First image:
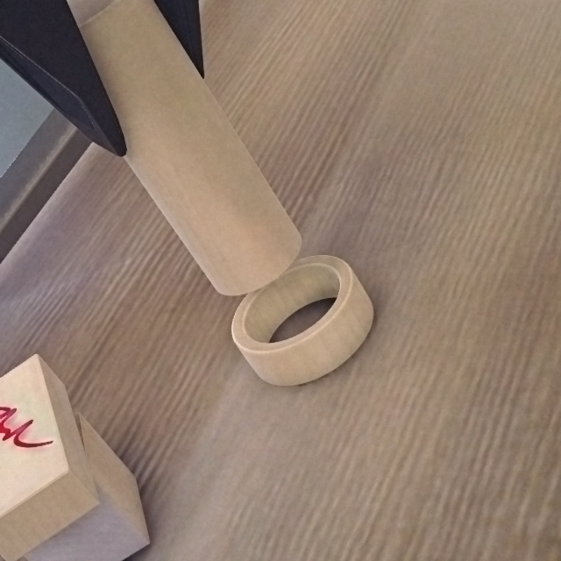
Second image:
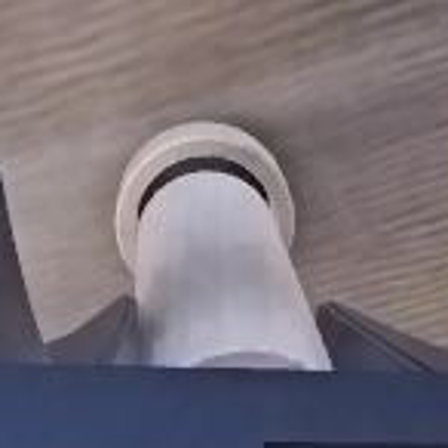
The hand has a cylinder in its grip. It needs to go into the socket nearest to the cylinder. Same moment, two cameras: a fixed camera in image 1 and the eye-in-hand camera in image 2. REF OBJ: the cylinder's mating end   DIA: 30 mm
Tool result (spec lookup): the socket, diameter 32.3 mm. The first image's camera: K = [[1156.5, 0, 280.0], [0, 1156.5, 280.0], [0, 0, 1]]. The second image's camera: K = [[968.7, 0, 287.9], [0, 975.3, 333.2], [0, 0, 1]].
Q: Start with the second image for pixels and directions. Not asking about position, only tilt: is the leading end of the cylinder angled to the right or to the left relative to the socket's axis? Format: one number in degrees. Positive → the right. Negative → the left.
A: -1
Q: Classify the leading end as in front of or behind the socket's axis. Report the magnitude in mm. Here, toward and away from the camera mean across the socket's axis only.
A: in front, 2.5 mm
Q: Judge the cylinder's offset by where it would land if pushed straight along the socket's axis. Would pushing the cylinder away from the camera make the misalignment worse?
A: No
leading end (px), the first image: [257, 260]
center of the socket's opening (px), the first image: [290, 301]
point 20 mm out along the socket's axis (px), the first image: [258, 254]
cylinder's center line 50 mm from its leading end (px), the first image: [169, 128]
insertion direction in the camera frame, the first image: [0.47, 0.71, 0.53]
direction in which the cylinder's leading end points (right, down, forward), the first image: [0.47, 0.72, 0.51]
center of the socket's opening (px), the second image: [205, 225]
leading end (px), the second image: [207, 239]
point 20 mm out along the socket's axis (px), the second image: [209, 254]
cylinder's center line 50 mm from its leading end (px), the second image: [222, 330]
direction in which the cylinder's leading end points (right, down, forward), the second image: [-0.13, -0.40, 0.91]
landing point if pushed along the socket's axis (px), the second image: [204, 215]
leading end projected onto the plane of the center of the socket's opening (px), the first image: [284, 301]
